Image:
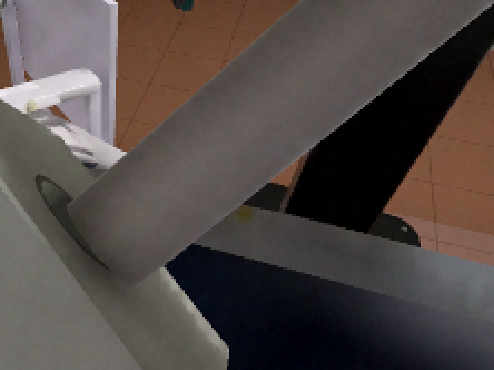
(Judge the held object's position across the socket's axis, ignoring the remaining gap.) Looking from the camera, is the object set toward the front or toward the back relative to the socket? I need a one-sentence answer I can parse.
It is set toward the front.
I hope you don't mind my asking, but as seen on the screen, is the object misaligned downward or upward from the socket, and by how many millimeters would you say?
Downward, 5 mm
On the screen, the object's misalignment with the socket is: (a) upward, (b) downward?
(b) downward
